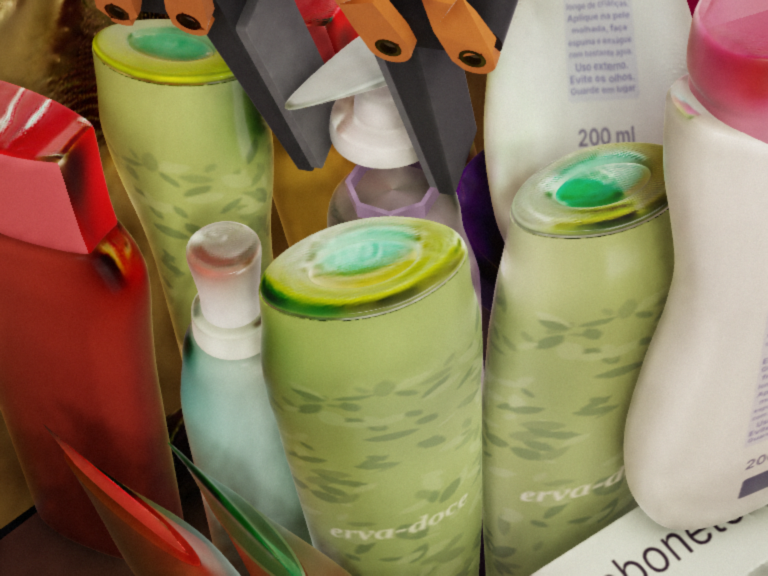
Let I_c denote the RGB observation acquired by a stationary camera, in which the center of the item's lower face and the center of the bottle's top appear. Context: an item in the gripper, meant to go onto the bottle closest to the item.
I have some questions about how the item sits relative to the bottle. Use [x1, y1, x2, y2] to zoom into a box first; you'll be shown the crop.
[310, 30, 530, 250]
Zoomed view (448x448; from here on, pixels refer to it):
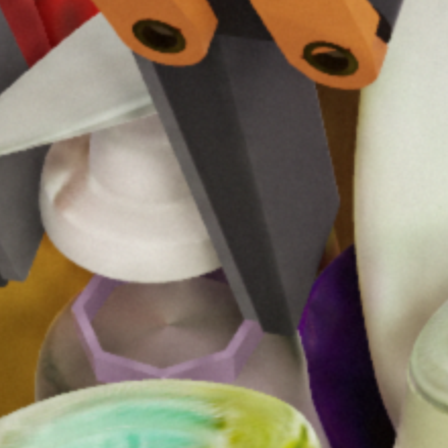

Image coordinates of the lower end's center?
x=157, y=207

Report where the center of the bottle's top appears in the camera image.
x=168, y=306

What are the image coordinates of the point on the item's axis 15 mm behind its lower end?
x=149, y=119

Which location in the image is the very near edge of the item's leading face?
x=166, y=287

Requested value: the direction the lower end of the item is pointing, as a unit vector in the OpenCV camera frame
[0.07, 0.67, 0.74]

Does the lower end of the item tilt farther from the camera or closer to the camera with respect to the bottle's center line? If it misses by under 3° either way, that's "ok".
ok

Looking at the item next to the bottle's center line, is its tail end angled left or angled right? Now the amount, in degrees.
right, 1°

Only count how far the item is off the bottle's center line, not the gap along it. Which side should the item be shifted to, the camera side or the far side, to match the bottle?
The camera side, 2 mm.
